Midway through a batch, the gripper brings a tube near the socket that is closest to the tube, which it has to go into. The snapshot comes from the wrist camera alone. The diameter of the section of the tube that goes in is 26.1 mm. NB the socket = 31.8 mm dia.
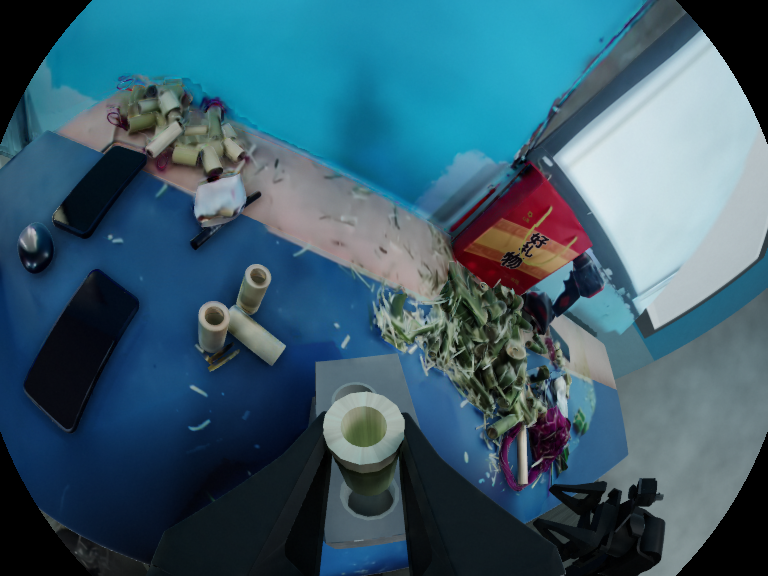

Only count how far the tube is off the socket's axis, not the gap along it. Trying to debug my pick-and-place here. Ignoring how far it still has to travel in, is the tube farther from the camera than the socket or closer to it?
Farther
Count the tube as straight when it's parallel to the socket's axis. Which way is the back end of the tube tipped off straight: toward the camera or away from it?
The back end is tipped toward the camera.
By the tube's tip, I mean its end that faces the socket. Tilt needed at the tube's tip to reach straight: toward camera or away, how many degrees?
Toward, 5°
